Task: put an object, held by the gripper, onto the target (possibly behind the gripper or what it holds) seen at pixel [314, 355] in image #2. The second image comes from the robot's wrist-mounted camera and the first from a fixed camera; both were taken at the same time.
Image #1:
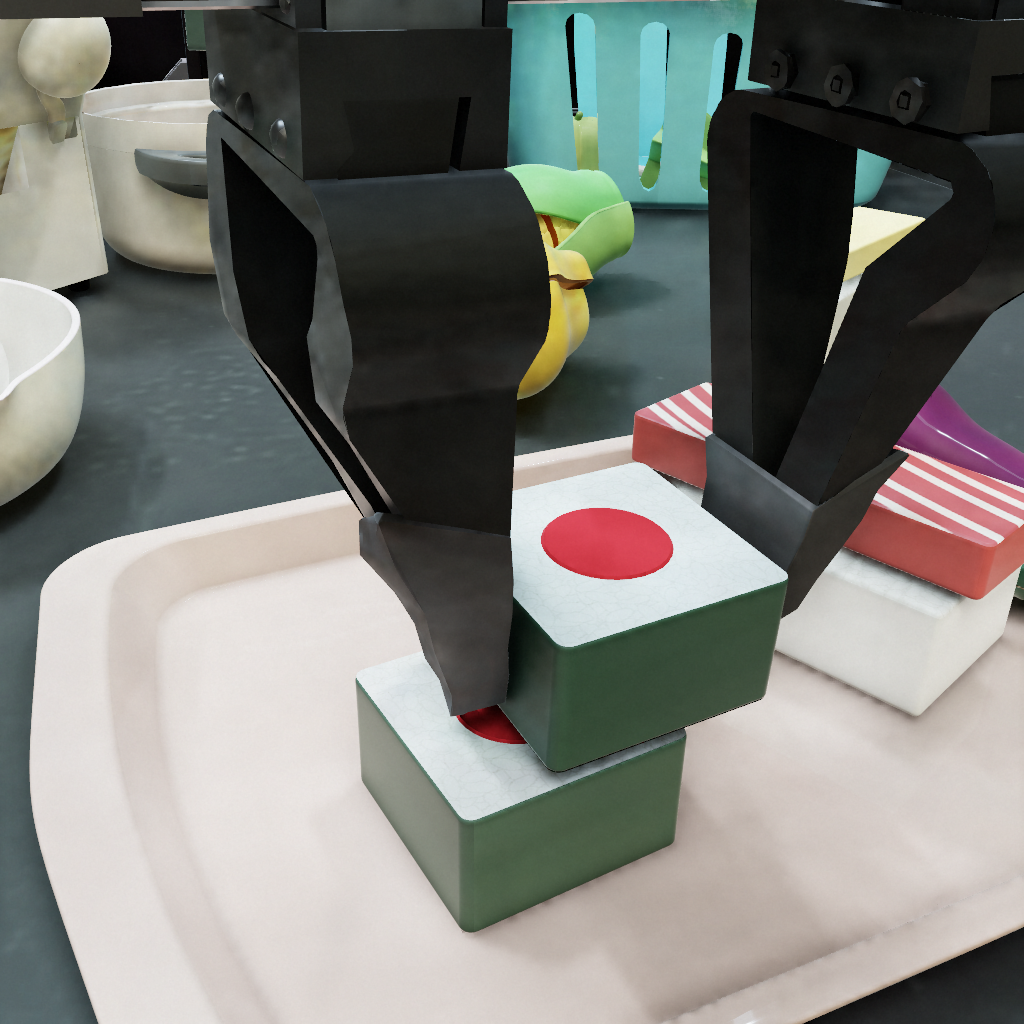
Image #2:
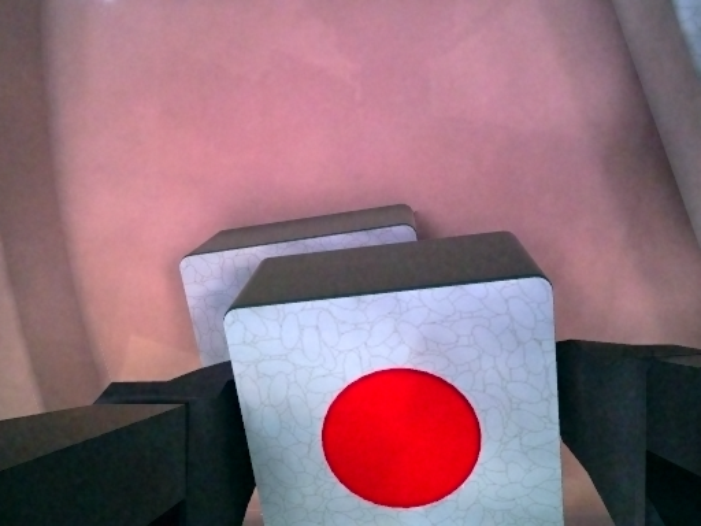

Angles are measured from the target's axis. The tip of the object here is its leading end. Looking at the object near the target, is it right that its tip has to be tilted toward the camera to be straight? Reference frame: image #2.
No

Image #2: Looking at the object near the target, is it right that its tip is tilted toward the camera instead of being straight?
Yes

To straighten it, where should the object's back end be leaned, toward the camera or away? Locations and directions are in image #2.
It should be leaned toward the camera.

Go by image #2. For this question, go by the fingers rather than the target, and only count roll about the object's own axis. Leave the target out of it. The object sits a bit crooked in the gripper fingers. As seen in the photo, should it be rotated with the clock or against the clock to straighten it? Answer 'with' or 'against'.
with

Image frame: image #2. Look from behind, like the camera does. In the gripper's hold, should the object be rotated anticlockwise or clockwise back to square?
It should be rotated clockwise by 2 degrees.

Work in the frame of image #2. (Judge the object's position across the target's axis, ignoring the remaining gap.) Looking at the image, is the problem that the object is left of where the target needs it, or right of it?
It's right of it.

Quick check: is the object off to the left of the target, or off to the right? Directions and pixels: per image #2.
It's off to the right.

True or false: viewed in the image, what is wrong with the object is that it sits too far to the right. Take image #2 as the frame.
True

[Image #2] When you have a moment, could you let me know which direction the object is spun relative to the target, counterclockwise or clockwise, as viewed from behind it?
Clockwise

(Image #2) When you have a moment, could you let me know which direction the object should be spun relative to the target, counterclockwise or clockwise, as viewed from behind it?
Counterclockwise

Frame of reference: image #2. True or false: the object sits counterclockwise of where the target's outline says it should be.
False.

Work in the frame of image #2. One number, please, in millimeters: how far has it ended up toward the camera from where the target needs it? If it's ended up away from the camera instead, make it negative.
+2.5 mm
